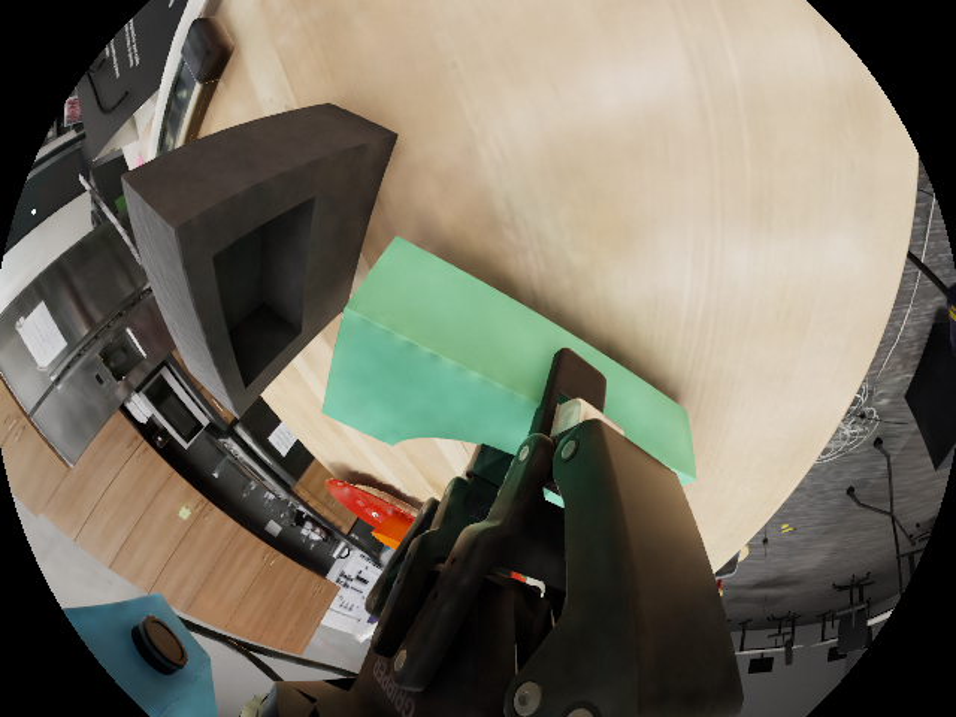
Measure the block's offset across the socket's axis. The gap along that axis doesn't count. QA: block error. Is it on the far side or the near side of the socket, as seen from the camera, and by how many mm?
Far side, 4.5 mm

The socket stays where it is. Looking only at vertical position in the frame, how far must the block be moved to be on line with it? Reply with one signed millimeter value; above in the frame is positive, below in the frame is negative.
-9.0 mm

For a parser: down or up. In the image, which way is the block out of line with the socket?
up

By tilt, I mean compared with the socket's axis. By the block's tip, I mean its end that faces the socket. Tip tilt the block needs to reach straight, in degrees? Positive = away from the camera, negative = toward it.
+8°

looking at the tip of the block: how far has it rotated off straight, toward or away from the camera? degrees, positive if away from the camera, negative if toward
-8°

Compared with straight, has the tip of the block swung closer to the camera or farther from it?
closer

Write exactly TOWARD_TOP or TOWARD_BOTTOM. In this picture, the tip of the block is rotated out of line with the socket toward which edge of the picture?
TOWARD_BOTTOM

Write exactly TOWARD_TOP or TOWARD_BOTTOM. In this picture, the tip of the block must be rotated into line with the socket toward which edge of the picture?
TOWARD_TOP

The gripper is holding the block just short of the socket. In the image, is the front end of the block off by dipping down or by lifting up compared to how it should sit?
down
